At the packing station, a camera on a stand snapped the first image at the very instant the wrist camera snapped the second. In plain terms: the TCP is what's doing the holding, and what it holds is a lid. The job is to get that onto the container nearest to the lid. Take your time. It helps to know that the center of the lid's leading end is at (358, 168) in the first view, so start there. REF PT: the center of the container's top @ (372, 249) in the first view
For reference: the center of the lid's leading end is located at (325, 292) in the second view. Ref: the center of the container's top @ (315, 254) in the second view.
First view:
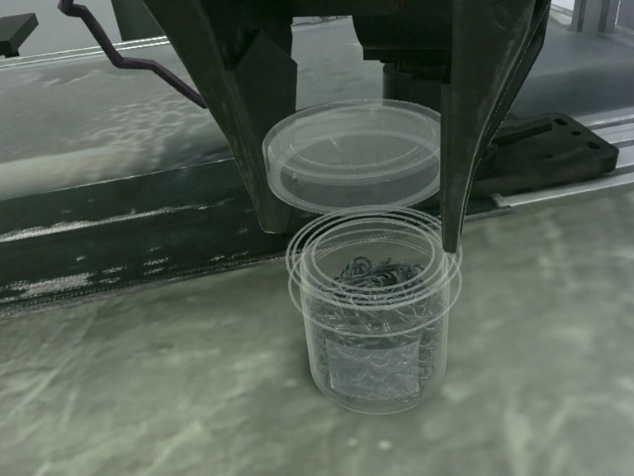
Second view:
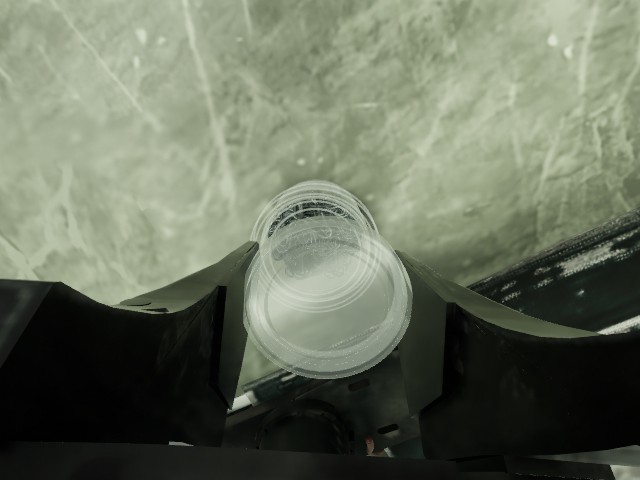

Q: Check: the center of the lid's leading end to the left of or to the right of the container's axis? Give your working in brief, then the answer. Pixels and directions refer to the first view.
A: Leading end at (358, 168), container at (372, 249)
Gap along the axis ≈ 27.9 mm
Pushed straight on, it lands at (362, 240)
Its miss has a component of 9.2 px to the left
Scale that way ≈ 2.92 px/mm
Offset = 9.2 / 2.92 = 3.2 mm
Answer: left
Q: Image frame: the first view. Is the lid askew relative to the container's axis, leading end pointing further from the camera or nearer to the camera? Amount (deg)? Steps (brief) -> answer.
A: If it were straight, the lid would be seen about 63° from end-on
It's seen about 63° from end-on
Its back end leans 63 - 63 = 0°
Answer: 0°
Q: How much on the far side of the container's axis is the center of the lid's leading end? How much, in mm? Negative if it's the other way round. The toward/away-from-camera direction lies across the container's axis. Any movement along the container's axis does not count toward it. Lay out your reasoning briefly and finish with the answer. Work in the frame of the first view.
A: The first view: leading end at (358, 168), container at (372, 249)
The second view: leading end at (325, 292), container at (315, 254)
Let g be the gap along the axis, d the offset away from the first view's camera, and s the offset to the right in the first view
s ≈ -3.1 mm
In the first view it looks 26.1 mm out along the axis: 0.82 g + 0.58 d + 0.01 s = 26.1
In the second view it looks 14.0 mm out along the axis: 0.34 g + 0.91 d + 0.24 s = 14.0
Solving: g = 27.7 mm, d = 5.8 mm
Answer: +5.8
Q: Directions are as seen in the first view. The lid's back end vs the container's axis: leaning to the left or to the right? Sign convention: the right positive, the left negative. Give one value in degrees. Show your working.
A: Leading end at (358, 168)
10 mm back along its center line: (356, 139)
If it were straight, that would be at (356, 139)
The difference has a component of 0.1 px to the left
At about 3.23 px/mm, that's 0.1 / 3.23 = 0.0 mm
Its back end leans asin(0.0 / 10) = 0° that way
Answer: 0
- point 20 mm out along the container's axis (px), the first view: (369, 198)
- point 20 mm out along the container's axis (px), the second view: (314, 271)
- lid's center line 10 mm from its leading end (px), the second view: (326, 305)
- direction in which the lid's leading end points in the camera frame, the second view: [0.00, -0.30, 0.95]
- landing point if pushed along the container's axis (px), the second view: (324, 264)
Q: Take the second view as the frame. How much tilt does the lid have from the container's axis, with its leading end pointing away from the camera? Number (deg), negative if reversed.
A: 0
